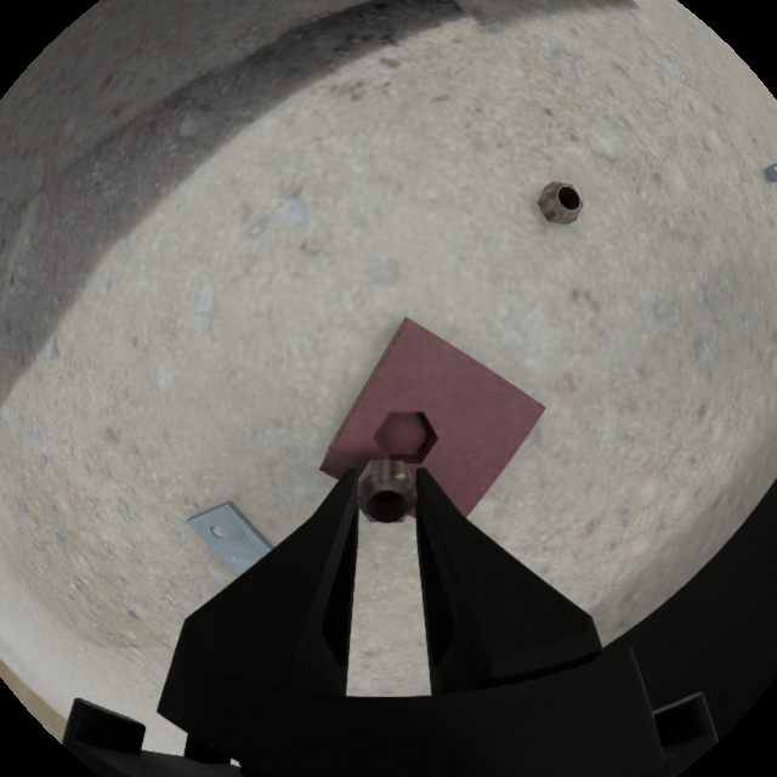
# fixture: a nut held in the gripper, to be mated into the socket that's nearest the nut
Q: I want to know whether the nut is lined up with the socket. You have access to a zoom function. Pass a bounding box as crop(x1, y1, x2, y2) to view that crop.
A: crop(310, 330, 500, 520)
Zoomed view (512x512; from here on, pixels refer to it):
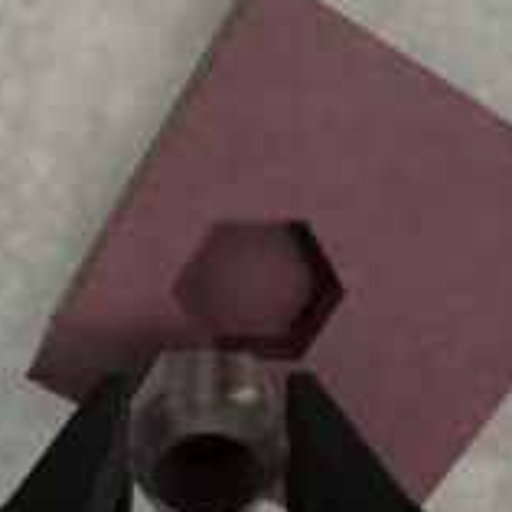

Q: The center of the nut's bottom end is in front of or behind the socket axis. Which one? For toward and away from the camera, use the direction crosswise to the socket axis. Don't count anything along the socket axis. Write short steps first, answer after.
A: Leading end at (206, 411), socket at (258, 292)
Gap along the axis ≈ 23.8 mm
Pushed straight in, it lands at (207, 337)
Its miss has a component of 41.8 px away from the viewer
Scale that way ≈ 5.93 px/mm
Offset = 41.8 / 5.93 = 7.0 mm
So: Behind
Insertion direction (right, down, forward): [0.00, -0.23, 0.97]
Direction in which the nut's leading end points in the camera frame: [-0.01, -0.25, 0.97]
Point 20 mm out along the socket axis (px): (266, 347)
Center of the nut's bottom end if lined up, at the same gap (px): (267, 360)
